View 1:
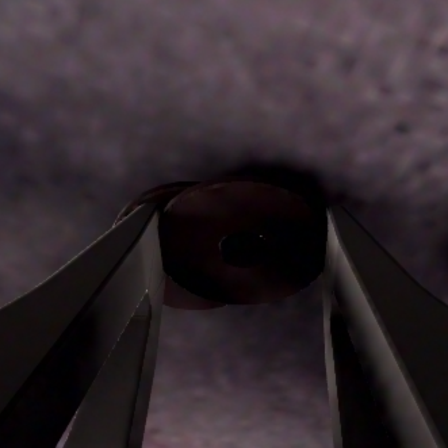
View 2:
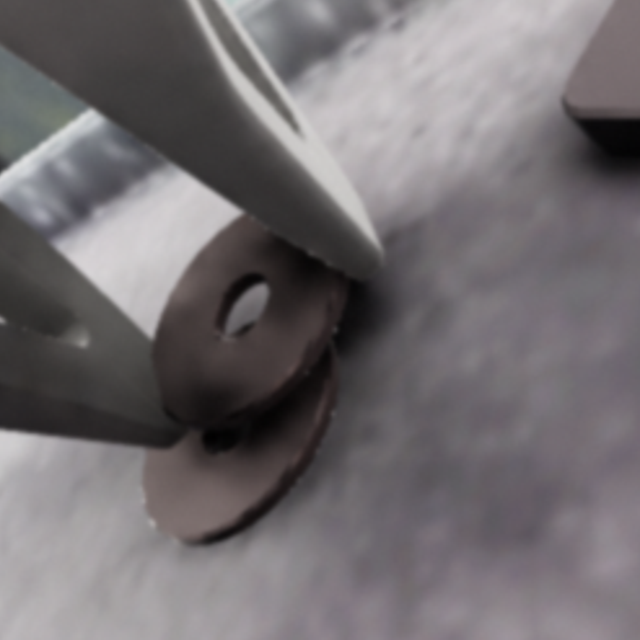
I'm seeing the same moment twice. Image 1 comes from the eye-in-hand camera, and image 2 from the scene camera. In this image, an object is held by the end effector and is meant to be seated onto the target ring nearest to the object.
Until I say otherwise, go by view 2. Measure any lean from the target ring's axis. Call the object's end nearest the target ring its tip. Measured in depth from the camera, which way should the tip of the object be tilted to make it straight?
Toward the camera

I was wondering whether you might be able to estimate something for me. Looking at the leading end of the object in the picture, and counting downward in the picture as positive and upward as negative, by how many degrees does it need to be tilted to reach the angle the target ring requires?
+2.8°

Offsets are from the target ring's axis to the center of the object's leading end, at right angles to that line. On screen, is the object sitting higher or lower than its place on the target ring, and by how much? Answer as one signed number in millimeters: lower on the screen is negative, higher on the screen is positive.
+11 mm

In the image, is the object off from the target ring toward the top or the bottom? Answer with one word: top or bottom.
top

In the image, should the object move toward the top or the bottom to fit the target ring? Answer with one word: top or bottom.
bottom
